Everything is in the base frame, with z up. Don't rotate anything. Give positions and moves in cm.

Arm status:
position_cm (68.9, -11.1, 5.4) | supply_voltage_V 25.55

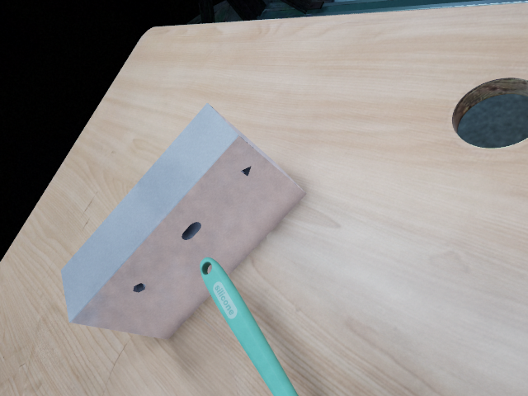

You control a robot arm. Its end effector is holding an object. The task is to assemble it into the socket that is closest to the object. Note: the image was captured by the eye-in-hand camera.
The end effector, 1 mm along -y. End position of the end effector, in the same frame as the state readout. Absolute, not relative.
(68.9, -11.2, 5.4)
